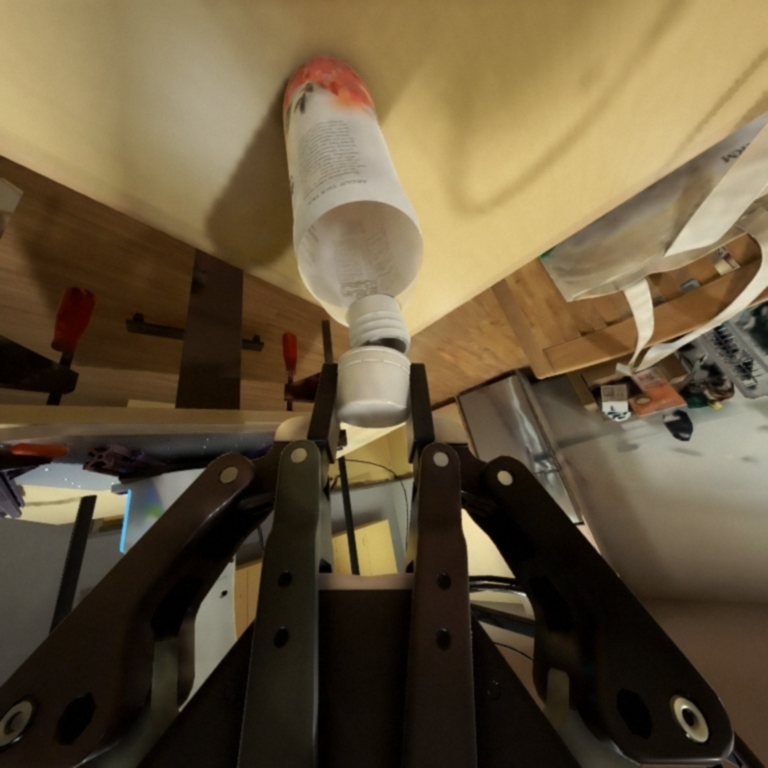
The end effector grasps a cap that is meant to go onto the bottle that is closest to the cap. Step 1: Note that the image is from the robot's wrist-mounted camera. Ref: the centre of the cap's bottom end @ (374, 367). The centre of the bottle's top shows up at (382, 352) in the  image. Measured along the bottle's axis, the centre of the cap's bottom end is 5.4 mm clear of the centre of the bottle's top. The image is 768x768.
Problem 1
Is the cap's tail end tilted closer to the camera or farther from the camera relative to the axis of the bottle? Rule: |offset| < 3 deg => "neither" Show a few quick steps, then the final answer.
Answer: Leading end at (374, 367)
20 mm back along its center line: (373, 409)
If it were straight, that would be at (383, 410)
The difference has a component of 1.6 px closer to the camera
At about 0.74 px/mm, that's 1.6 / 0.74 = 2.2 mm
Its tail end leans asin(2.2 / 20) = 6° that way, so its leading end points farther from the camera
So: closer

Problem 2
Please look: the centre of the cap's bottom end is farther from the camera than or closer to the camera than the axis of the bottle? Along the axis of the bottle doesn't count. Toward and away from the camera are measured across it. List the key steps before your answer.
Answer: Leading end at (374, 367), bottle at (382, 352)
Gap along the axis ≈ 5.4 mm
Pushed straight on, it lands at (372, 357)
Its miss has a component of 2.6 px farther from the camera
Scale that way ≈ 1.12 px/mm
Offset = 2.6 / 1.12 = 2.3 mm
So: farther

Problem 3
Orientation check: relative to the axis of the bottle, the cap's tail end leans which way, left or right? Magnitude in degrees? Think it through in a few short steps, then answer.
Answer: Leading end at (374, 367)
20 mm back along its center line: (373, 409)
If it were straight, that would be at (383, 410)
The difference has a component of 9.4 px left
At about 2.45 px/mm, that's 9.4 / 2.45 = 3.8 mm
Its tail end leans asin(3.8 / 20) = 11° that way, so its leading end points right
So: 11 deg left
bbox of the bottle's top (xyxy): [354, 335, 409, 366]
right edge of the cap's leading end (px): (411, 365)
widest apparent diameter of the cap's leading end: 74 px
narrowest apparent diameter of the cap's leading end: 40 px
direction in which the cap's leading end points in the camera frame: [0.01, -0.88, 0.48]
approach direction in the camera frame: [-0.20, -0.90, 0.39]
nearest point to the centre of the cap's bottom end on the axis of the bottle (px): (384, 362)
